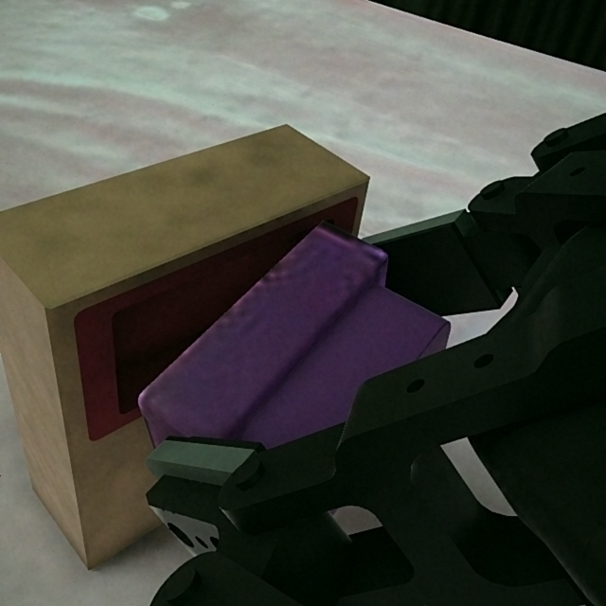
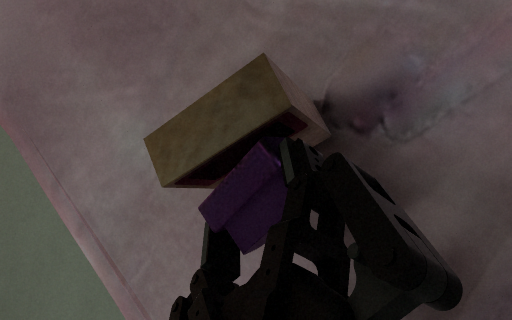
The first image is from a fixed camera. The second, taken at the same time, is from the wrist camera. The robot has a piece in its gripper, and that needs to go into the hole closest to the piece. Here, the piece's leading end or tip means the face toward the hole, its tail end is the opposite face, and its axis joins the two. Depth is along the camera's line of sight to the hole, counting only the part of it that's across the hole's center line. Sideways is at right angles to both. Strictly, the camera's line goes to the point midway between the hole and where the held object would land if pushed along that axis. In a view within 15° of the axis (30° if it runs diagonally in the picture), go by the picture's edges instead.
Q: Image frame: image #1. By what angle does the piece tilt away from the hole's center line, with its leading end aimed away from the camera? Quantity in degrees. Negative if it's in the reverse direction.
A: -6.6
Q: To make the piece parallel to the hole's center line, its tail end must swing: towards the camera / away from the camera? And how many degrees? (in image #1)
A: 6.6 degrees towards
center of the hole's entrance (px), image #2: (242, 154)
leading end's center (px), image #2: (243, 173)
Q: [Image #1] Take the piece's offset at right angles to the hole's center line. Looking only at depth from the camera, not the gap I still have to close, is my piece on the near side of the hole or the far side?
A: It's on the near side.
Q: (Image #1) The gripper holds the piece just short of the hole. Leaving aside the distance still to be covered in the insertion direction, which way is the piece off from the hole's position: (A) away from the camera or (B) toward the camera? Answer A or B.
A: B
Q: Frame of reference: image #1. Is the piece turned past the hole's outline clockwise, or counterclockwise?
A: counterclockwise
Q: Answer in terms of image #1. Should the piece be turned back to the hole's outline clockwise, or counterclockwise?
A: clockwise
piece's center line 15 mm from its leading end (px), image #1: (296, 372)
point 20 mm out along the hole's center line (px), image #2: (256, 183)
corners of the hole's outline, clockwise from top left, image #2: (186, 178), (277, 120), (296, 131), (215, 180)
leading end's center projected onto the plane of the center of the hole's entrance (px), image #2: (236, 157)
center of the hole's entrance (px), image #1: (232, 312)
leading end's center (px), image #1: (245, 341)
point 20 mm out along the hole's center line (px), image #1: (285, 360)
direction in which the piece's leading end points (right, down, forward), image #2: [-0.57, -0.75, 0.34]
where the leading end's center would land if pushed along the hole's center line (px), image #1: (217, 315)
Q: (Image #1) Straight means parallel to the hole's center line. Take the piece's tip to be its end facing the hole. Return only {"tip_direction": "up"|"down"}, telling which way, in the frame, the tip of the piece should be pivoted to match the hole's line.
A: {"tip_direction": "up"}
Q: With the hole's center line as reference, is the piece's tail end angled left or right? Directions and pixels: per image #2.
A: right
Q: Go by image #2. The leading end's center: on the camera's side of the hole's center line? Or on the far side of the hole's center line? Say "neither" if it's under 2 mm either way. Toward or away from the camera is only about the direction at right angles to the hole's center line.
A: neither
